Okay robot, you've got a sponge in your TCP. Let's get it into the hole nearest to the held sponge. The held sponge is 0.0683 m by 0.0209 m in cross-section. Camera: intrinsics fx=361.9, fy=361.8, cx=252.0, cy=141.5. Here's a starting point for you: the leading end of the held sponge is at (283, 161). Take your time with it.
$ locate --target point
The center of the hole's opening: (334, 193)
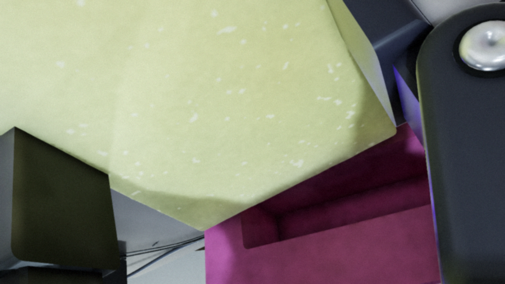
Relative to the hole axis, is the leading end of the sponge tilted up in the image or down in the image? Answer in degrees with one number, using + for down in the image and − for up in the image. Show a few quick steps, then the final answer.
Leading end at (283, 161)
50 mm back along its center line: (192, 66)
If it were straight, that would be at (190, 71)
The difference has a component of 4.3 px up in the image
At about 3.63 px/mm, that's 4.3 / 3.63 = 1.2 mm
Its rear end leans asin(1.2 / 50) = 1° that way, so its leading end points down in the image
Answer: 1

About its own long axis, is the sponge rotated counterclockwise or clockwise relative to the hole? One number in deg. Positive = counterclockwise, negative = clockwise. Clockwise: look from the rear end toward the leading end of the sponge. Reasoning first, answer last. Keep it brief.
Across its leading end, its midline runs from (197, 207) to (382, 110)
Matched to the hole, that would run from (195, 190) to (391, 126)
So it's rolled about 11° counterclockwise
Answer: 11

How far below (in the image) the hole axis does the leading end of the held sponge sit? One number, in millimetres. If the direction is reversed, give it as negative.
-9.2

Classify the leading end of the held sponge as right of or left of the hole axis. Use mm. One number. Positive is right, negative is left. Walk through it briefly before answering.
Leading end at (283, 161), hole at (334, 193)
Gap along the axis ≈ 11.3 mm
Pushed straight in, it lands at (296, 174)
Its miss has a component of 35.9 px left
Scale that way ≈ 2.93 px/mm
Offset = 35.9 / 2.93 = 12.3 mm
Answer: -12.3
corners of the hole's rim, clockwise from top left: (238, 192), (436, 129), (465, 195), (243, 250)
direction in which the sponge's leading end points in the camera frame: [0.46, 0.45, 0.77]
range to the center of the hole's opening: 11.9 cm
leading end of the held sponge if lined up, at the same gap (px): (323, 181)
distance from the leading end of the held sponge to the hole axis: 15.3 mm
